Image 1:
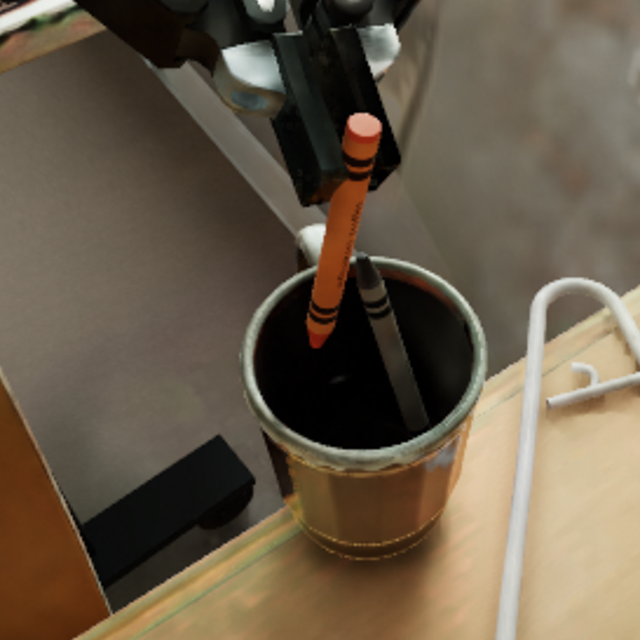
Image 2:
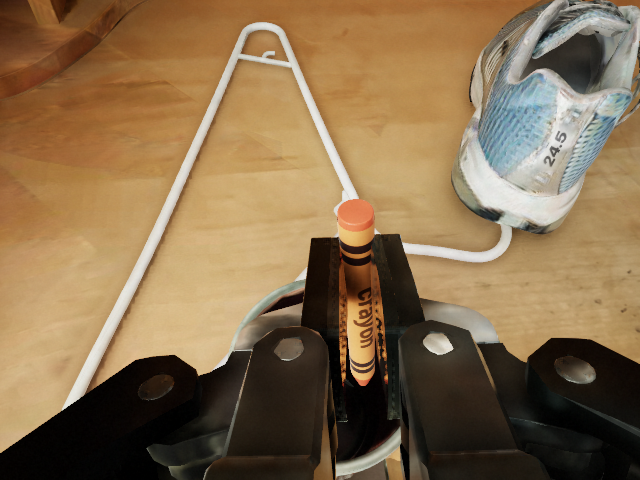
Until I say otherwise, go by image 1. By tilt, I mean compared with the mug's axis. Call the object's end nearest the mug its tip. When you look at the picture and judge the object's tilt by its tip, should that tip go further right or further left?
The tip should go further right.
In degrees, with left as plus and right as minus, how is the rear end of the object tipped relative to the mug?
-10°
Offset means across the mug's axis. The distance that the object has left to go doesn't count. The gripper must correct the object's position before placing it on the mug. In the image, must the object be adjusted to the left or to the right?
To the right
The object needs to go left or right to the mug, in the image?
Right
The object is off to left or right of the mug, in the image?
Left
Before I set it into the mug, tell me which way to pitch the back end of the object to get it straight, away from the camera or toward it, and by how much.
Away from the camera by 2°
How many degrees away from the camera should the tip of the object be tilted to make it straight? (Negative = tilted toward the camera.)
-2°
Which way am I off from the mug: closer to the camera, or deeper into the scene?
Deeper into the scene.
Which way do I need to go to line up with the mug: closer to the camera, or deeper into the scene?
Closer to the camera.
